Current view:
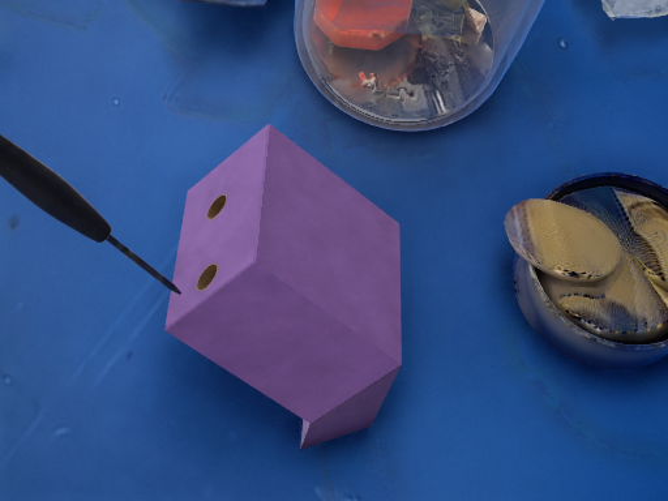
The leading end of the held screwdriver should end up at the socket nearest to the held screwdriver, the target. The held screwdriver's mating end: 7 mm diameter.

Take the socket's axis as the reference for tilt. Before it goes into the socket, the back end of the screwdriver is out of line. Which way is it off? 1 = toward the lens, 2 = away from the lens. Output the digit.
2
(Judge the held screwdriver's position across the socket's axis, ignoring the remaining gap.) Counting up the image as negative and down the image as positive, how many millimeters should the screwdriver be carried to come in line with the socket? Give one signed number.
-7.3 mm
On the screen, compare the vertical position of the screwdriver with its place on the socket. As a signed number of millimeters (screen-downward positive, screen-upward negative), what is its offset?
+7.3 mm
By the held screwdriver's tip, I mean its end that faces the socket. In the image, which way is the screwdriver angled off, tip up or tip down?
Tip down
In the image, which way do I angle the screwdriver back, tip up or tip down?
Tip up
